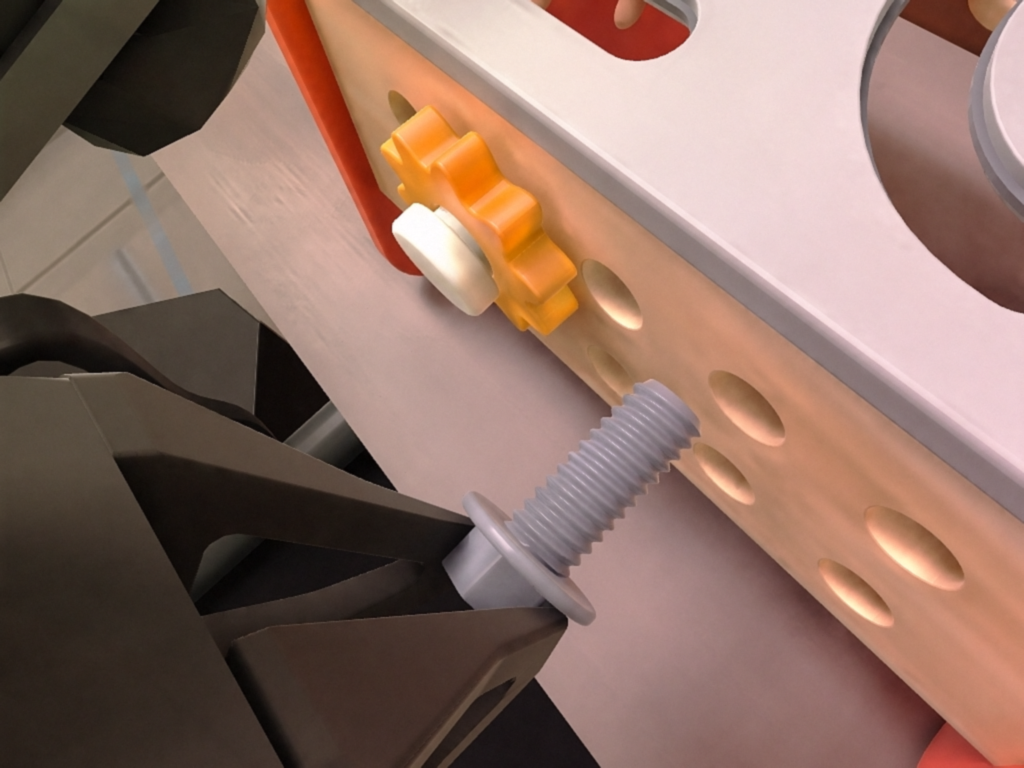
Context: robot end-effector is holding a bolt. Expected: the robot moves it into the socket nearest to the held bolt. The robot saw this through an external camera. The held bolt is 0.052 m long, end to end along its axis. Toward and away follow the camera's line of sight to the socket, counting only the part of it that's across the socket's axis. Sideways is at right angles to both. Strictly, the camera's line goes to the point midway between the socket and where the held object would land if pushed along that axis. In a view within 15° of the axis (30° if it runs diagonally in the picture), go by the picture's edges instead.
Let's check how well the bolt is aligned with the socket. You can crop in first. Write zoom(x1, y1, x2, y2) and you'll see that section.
zoom(430, 180, 940, 690)
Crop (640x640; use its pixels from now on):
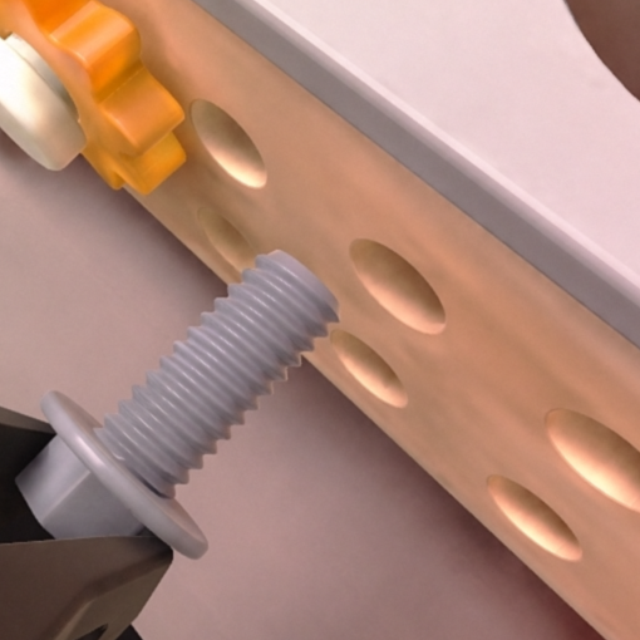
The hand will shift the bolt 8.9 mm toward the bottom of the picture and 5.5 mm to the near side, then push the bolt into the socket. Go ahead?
Not yet. Swing the bolt's tail end 4.5 degrees toward the top of the picture and 11.0 degrees to the near side, pivoting on its leading end. Then make that move, and push it straight in.
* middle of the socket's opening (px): (396, 286)
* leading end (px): (309, 280)
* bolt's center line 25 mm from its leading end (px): (194, 400)
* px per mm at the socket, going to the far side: 2.9
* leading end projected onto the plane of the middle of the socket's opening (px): (342, 251)
